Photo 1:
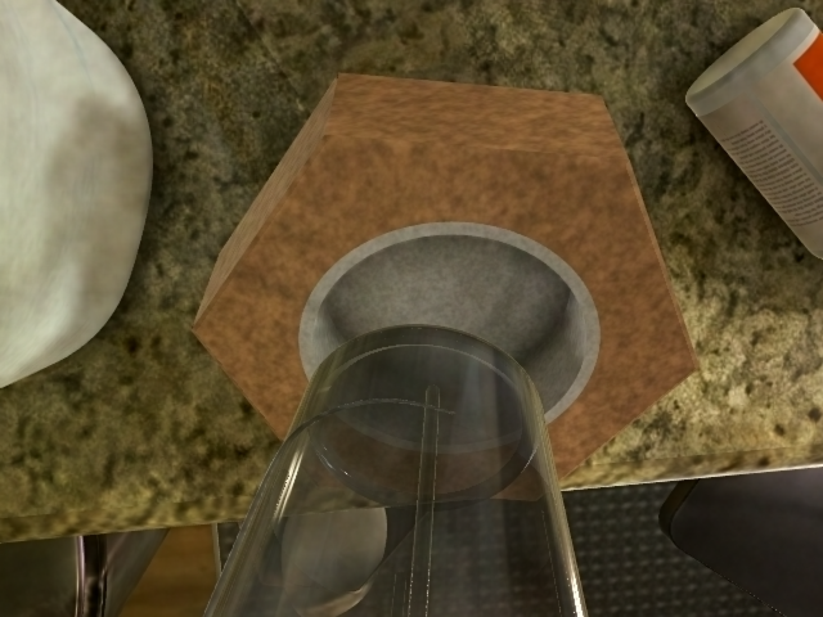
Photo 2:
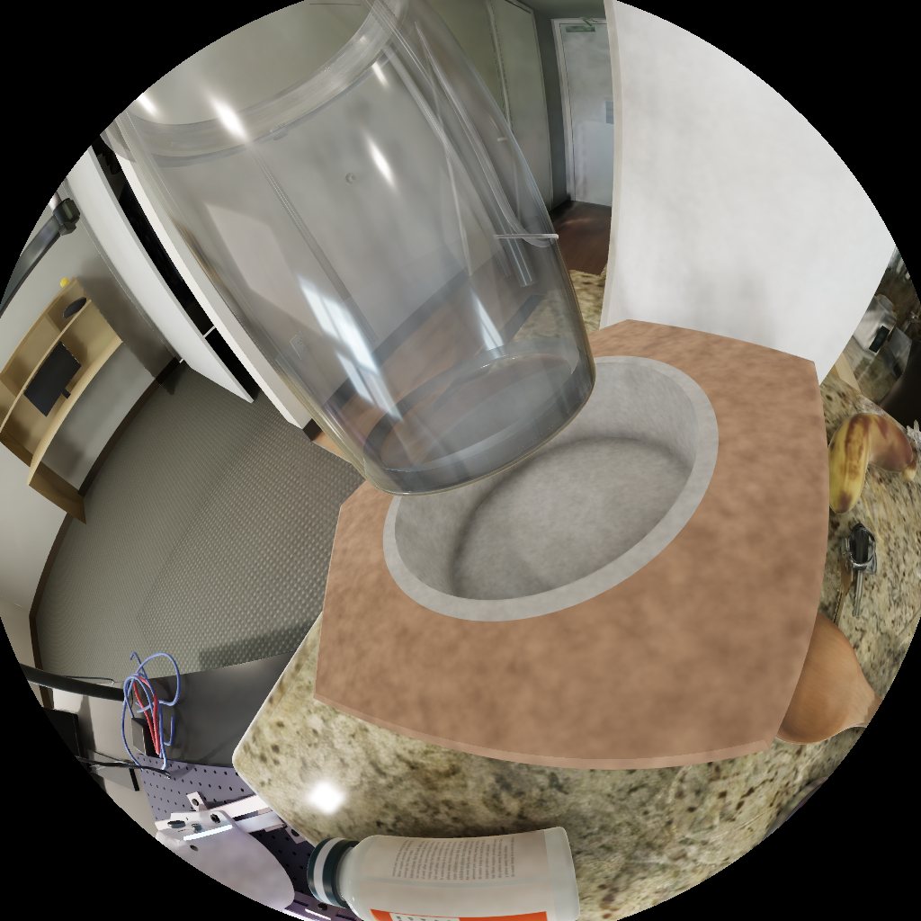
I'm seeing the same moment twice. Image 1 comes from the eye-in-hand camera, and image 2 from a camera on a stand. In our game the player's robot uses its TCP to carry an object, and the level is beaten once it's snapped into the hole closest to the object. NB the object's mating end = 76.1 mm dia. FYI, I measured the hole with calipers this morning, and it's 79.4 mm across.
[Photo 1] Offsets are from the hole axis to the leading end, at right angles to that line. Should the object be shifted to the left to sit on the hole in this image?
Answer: No

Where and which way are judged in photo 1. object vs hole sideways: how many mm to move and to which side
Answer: 8 mm, right

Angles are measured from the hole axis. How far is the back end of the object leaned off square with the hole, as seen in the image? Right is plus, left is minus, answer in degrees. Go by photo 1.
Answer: -3°

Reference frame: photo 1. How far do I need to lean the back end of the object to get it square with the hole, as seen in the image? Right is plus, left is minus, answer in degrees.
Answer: 3°

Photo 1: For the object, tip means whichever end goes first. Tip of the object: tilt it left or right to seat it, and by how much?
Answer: Left by 3°

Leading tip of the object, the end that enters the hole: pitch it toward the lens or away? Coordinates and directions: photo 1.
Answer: Toward the lens

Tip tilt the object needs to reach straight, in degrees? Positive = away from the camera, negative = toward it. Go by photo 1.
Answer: -3°

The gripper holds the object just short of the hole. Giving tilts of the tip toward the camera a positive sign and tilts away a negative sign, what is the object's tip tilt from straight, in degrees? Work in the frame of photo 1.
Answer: -3°

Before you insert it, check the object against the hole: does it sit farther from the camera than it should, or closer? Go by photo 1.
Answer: Farther
